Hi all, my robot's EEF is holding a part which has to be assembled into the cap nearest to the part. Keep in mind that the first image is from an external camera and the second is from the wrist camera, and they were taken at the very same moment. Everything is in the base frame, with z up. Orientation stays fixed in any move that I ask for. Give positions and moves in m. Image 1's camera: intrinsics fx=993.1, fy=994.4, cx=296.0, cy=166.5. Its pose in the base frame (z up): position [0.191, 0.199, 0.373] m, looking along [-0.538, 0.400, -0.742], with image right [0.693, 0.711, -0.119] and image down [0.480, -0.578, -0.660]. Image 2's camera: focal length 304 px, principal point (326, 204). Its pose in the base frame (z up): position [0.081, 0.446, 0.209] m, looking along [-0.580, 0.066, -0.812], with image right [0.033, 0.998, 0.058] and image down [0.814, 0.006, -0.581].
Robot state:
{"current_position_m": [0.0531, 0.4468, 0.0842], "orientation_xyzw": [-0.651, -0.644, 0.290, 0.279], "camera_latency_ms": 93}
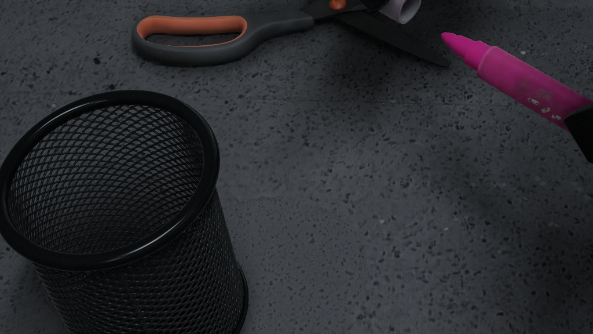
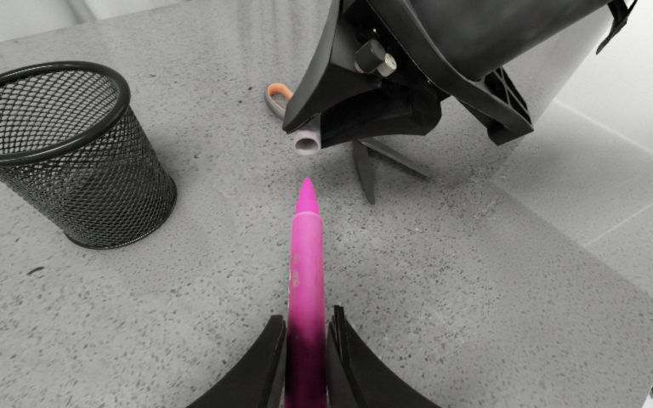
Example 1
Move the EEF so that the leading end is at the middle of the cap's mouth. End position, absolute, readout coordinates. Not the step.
[0.0355, 0.4464, 0.0901]
